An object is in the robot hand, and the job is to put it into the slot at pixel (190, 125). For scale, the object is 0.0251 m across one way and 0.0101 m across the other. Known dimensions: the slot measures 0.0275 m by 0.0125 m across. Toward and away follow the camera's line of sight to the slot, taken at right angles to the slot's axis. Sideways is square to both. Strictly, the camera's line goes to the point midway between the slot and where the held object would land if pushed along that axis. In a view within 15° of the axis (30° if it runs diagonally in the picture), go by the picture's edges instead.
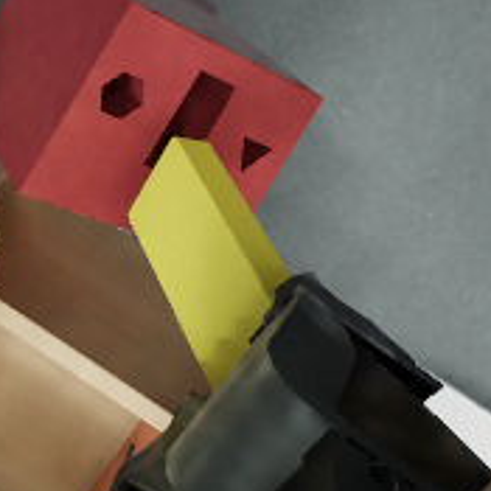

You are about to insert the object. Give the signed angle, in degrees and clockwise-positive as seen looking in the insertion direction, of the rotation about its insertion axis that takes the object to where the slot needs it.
+11.0°
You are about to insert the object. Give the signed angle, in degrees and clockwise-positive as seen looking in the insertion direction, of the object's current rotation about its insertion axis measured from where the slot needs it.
-11.0°
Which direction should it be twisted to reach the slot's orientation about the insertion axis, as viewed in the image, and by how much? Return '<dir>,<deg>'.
clockwise,11.0
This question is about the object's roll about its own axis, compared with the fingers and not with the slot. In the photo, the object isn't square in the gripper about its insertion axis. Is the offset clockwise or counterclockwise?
Counterclockwise
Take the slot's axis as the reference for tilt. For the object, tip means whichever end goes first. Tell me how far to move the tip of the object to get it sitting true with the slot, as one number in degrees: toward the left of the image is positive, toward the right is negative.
9.4°
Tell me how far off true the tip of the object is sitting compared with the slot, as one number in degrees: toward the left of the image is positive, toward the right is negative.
-9.4°
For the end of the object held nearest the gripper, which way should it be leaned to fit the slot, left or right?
right
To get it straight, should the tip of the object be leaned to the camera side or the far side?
Lean it 9.3° to the far side.
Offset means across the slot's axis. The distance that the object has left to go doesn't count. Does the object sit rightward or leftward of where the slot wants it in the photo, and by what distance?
Leftward, 12.6 mm
